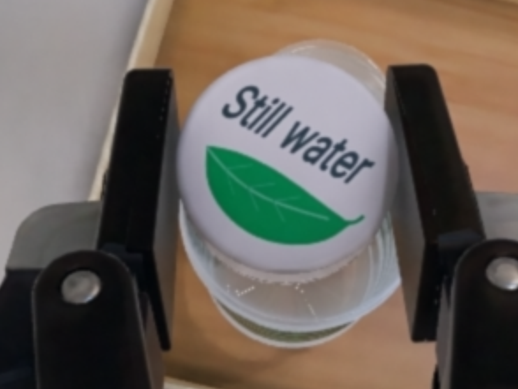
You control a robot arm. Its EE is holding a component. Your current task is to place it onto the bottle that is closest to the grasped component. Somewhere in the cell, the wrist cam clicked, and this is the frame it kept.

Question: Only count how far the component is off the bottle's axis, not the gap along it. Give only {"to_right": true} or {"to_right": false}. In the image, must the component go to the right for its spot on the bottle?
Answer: {"to_right": true}
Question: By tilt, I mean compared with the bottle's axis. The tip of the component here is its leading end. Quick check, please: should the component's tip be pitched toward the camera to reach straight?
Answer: Yes
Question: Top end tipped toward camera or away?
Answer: toward
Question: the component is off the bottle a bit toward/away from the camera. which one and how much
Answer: toward, 14.6 mm
